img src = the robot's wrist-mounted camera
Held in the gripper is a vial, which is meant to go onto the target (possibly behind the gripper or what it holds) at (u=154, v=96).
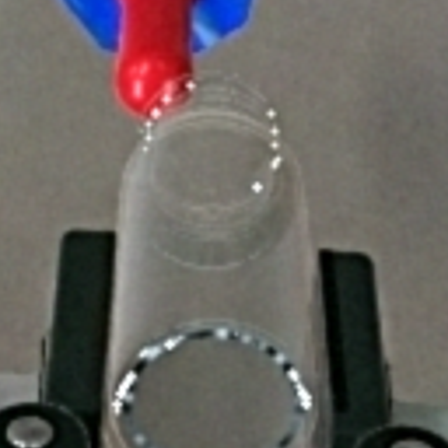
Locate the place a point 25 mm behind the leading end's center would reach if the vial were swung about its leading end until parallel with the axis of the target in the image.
[213, 227]
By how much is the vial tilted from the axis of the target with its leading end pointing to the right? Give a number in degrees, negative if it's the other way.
0
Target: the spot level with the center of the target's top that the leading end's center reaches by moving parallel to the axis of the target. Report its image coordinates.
[211, 116]
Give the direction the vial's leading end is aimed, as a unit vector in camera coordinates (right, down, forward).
[0.02, -0.48, 0.88]
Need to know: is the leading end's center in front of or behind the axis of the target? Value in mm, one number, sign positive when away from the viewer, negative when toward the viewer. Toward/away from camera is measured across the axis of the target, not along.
3.6
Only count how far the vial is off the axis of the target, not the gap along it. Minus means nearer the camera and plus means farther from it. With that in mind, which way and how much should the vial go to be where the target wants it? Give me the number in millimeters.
-3.6 mm
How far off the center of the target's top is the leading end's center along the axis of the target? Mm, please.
6.3 mm
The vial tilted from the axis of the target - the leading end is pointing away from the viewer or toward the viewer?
away
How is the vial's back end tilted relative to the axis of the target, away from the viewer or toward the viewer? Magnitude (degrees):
4° toward
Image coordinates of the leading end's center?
[211, 137]
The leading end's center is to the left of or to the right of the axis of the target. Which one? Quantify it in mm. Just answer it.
9.1 mm right
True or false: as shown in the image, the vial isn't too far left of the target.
True
